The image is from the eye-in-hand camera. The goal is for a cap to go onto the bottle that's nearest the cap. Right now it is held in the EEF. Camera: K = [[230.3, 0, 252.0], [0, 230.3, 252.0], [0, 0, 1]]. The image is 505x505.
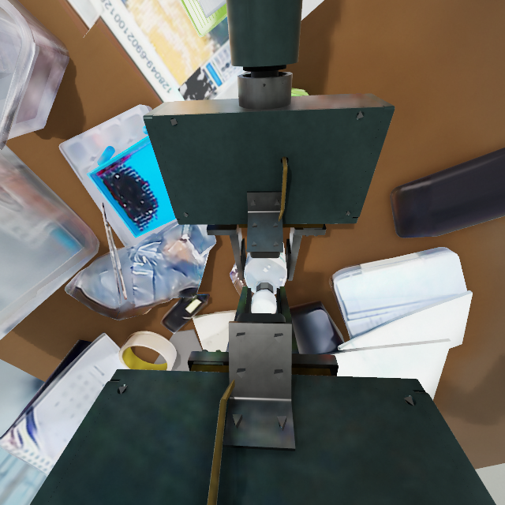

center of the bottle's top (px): [264, 295]
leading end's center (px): [263, 301]
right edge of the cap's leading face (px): [276, 301]
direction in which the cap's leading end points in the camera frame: [0.07, -0.35, 0.94]
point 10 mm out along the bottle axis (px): [264, 302]
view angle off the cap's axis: 32 deg
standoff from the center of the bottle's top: 11.8 mm
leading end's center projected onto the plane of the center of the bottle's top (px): [264, 292]
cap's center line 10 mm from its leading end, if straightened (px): [263, 308]
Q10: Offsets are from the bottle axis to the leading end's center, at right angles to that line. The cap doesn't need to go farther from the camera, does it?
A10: Yes, it does.
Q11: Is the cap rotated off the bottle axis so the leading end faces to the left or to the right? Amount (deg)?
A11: 0 deg
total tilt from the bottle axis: 8 deg
